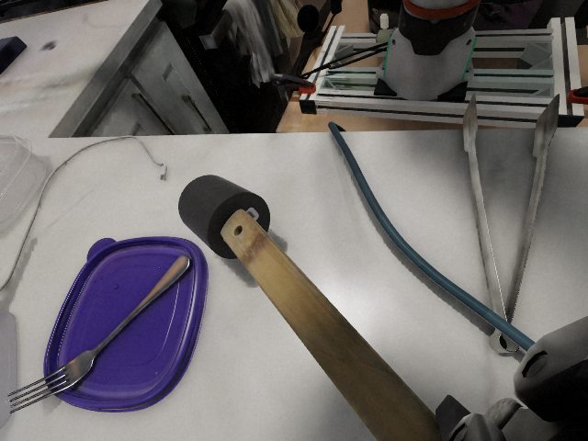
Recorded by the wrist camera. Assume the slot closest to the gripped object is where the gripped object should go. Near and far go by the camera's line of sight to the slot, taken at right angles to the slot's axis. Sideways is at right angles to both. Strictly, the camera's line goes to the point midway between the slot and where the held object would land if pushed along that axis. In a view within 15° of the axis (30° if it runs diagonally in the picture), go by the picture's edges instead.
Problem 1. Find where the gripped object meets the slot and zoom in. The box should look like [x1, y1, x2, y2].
[170, 180, 300, 310]
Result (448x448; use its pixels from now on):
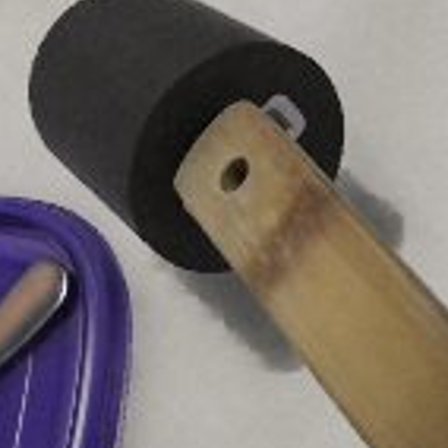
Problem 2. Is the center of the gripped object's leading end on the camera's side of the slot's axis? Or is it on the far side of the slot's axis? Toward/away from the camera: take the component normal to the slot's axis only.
camera's side
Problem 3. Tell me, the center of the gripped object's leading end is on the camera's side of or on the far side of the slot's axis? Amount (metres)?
0.0135 m to the camera's side
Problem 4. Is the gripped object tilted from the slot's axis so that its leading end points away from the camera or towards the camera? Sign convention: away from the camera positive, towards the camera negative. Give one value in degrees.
+1.0
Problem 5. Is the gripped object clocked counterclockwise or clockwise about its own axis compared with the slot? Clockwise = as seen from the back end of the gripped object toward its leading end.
counterclockwise
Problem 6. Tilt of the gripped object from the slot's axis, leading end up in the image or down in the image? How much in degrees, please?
8.7° up
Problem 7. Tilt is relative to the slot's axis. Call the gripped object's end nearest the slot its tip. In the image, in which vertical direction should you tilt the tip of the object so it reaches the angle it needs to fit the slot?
Down
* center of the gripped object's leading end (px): (211, 140)
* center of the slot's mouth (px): (246, 161)
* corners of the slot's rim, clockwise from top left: (272, 103), (297, 131), (219, 219), (191, 194)
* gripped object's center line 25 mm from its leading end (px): (259, 197)
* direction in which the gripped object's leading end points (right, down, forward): [-0.55, -0.45, 0.71]
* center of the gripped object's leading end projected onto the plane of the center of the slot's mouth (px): (204, 135)
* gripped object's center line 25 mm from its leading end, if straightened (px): (273, 183)
